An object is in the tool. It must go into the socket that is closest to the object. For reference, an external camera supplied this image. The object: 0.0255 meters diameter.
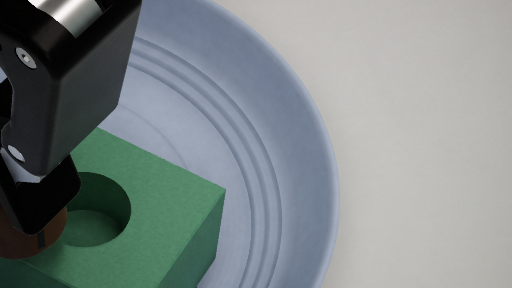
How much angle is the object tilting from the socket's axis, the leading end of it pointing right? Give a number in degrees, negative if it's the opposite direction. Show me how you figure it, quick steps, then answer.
Leading end at (25,226)
10 mm back along its center line: (15,204)
If it were straight, that would be at (24,205)
The difference has a component of 9.2 px left
At about 3.65 px/mm, that's 9.2 / 3.65 = 2.5 mm
Its top leans asin(2.5 / 10) = 14° that way, so its leading end points right
So: 14

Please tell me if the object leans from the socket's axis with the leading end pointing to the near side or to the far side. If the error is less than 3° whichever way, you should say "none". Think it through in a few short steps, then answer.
Leading end at (25,226)
10 mm back along its center line: (15,204)
If it were straight, that would be at (24,205)
The difference has a component of 2.2 px to the far side
At about 2.87 px/mm, that's 2.2 / 2.87 = 0.8 mm
Its top leans asin(0.8 / 10) = 5° that way, so its leading end points to the near side
So: near side

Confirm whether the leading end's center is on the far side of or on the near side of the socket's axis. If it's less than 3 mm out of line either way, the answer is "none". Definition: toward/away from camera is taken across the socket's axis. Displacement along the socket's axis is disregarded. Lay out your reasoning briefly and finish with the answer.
Leading end at (25,226), socket at (83,208)
Gap along the axis ≈ 5.2 mm
Pushed straight in, it lands at (25,237)
Its miss has a component of 28.2 px to the near side
Scale that way ≈ 2.78 px/mm
Offset = 28.2 / 2.78 = 10.1 mm
So: near side

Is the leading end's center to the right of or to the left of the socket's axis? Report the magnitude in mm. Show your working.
Leading end at (25,226), socket at (83,208)
Gap along the axis ≈ 5.2 mm
Pushed straight in, it lands at (25,237)
Its miss has a component of 58.6 px left
Scale that way ≈ 3.49 px/mm
Offset = 58.6 / 3.49 = 16.8 mm
So: left, 16.8 mm
